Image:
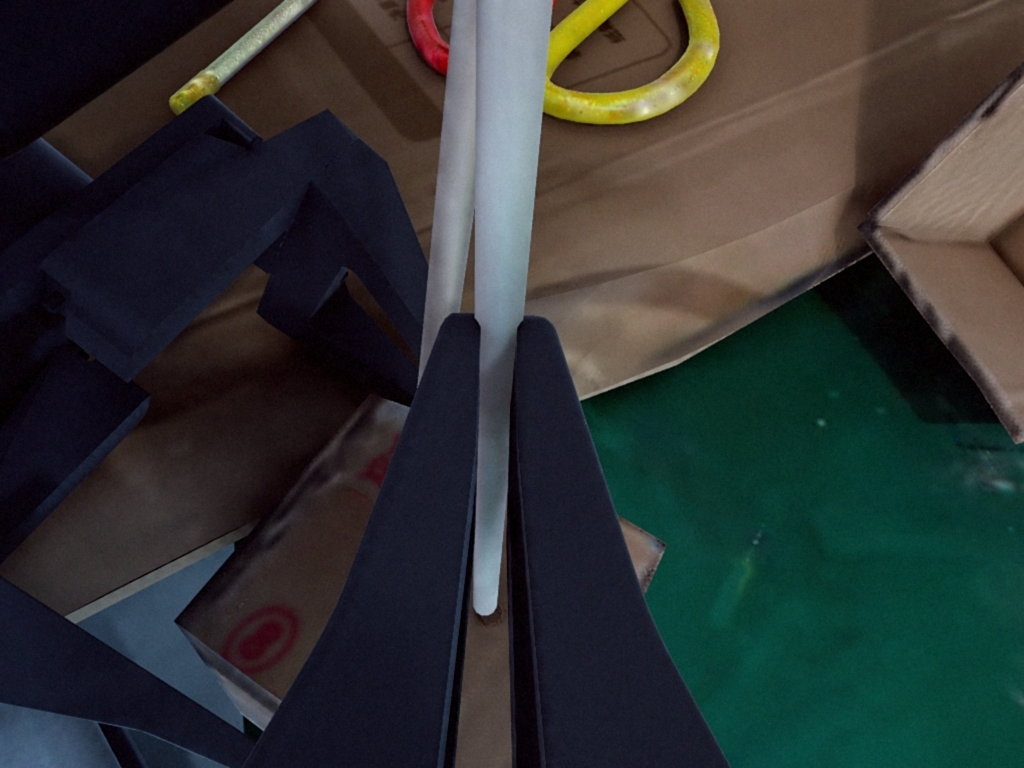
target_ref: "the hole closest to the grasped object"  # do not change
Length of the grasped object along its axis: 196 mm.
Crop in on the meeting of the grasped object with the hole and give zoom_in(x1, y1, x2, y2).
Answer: zoom_in(440, 530, 540, 630)
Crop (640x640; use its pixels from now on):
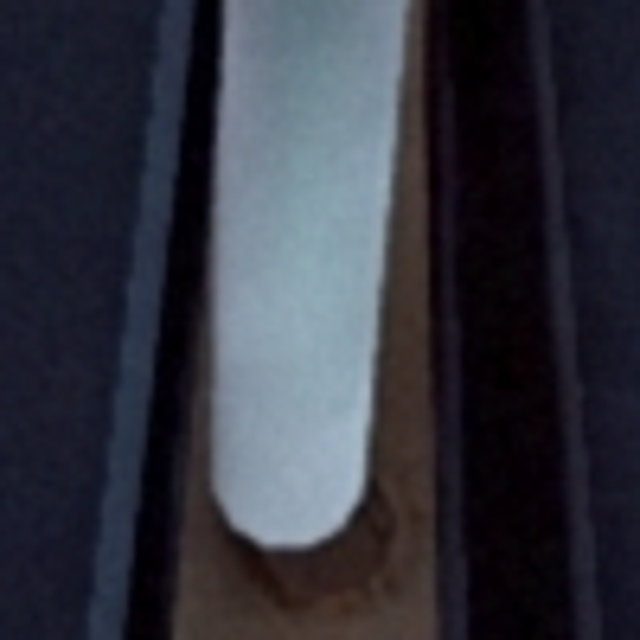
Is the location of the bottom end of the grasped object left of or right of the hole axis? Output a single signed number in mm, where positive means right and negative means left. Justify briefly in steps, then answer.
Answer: Bottom at (287, 477), hole at (325, 527)
Gap along the axis ≈ 4.9 mm
Pushed straight in, it lands at (277, 526)
Its miss has a component of 47.0 px left
Scale that way ≈ 30.98 px/mm
Offset = 47.0 / 30.98 = 1.5 mm
=> -1.5
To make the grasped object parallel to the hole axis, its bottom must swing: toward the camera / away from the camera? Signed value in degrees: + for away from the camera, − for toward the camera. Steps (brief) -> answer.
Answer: Bottom at (287, 477)
30 mm back along its center line: (301, 187)
If it were straight, that would be at (366, 115)
The difference has a component of 82.6 px toward the camera
At about 35.4 px/mm, that's 82.6 / 35.4 = 2.3 mm
Its upper end leans asin(2.3 / 30) = 4° that way, so its bottom points away from the camera
=> -4
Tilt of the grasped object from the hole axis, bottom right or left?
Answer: right
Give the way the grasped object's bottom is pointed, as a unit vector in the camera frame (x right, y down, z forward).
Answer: [-0.04, 0.49, 0.87]
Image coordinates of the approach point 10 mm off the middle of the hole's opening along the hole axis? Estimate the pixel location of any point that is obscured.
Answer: (349, 424)
